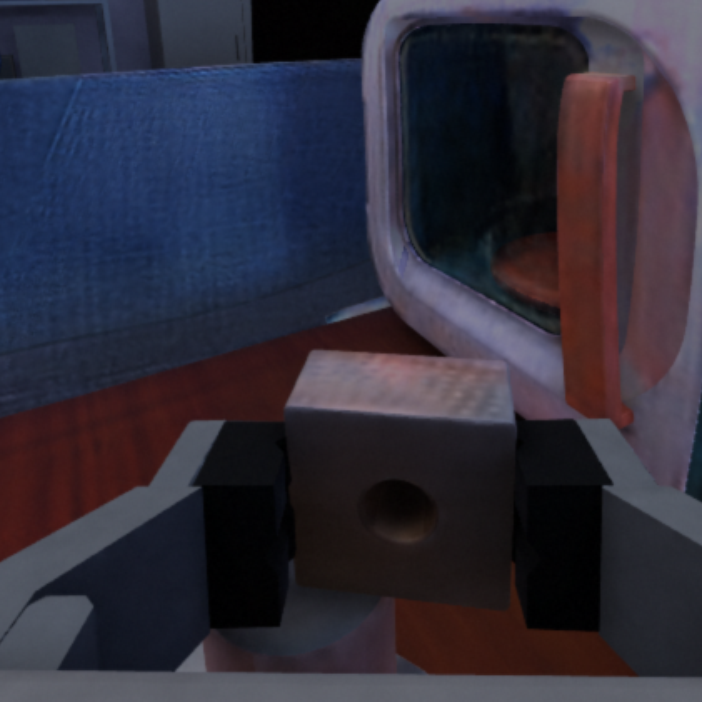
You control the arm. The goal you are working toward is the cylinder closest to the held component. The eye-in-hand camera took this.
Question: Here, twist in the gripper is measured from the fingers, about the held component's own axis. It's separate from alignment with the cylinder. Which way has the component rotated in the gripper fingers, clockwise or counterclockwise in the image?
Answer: Clockwise
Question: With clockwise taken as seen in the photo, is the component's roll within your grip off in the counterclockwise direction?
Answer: No
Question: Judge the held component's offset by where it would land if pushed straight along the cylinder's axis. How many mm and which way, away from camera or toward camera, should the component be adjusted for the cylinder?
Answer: 2 mm away from the camera.
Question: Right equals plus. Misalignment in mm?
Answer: 16 mm
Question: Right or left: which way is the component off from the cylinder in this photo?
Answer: It's off to the right.
